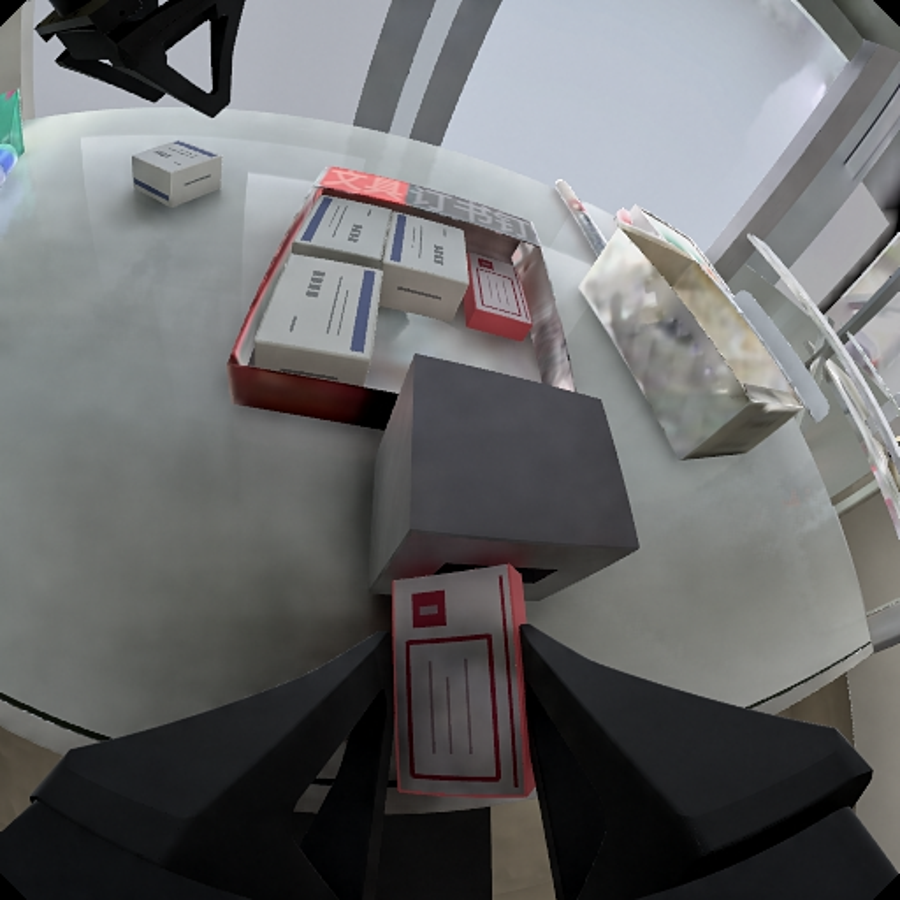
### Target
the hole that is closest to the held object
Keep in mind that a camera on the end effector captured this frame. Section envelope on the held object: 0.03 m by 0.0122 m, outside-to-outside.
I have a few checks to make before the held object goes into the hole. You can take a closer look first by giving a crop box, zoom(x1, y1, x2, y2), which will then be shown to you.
zoom(240, 460, 640, 860)
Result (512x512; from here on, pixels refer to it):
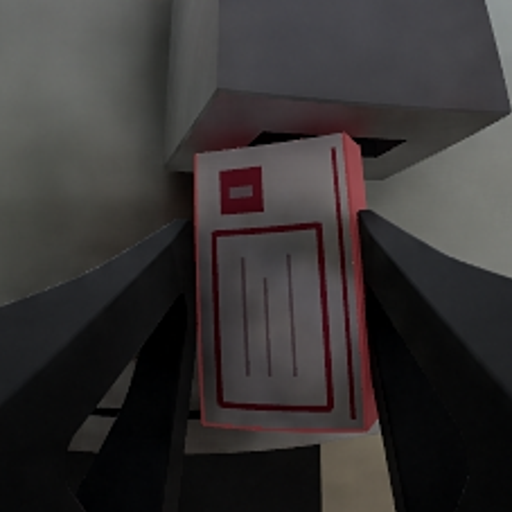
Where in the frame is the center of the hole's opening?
(326, 146)
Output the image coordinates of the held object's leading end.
(277, 150)
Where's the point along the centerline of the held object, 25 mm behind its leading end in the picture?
(284, 279)
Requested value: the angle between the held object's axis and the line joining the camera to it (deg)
76
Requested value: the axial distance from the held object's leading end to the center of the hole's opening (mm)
1.5
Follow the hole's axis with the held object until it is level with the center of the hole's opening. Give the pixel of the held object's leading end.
(277, 143)
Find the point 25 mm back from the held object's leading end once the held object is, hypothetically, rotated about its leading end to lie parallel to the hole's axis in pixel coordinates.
(282, 279)
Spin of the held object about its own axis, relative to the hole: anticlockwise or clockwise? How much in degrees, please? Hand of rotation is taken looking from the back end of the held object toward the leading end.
41 degrees anticlockwise
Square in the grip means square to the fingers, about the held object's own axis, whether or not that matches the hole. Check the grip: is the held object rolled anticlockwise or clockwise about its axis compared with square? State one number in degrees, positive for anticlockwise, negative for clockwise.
19
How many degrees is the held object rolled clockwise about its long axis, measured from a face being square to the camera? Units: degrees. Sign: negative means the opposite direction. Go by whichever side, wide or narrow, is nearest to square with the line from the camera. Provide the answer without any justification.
-20
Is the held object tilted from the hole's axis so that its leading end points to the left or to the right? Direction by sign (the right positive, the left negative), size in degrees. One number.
-1
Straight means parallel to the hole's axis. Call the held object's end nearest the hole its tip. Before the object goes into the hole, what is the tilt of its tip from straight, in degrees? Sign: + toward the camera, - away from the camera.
+2°
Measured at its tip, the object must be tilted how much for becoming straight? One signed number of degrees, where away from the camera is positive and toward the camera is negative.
+2°
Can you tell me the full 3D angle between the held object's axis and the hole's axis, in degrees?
3
